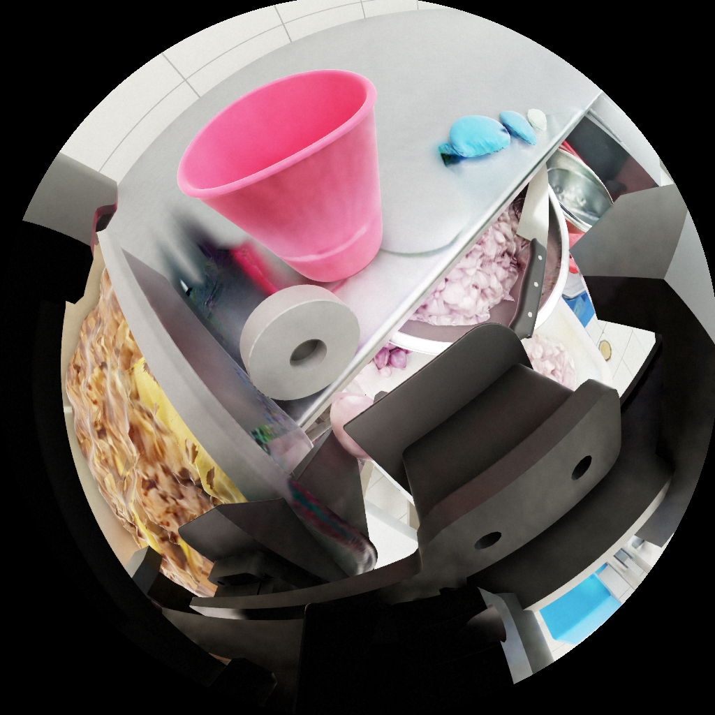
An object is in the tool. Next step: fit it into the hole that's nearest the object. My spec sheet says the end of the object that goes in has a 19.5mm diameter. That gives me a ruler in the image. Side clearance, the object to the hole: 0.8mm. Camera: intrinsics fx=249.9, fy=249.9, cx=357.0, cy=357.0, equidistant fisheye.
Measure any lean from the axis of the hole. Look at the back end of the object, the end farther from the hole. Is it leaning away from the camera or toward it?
Away

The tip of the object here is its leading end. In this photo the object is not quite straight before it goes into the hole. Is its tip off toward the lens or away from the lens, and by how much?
Toward the lens, 8°

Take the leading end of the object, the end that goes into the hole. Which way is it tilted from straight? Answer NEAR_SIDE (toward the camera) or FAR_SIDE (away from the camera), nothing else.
NEAR_SIDE
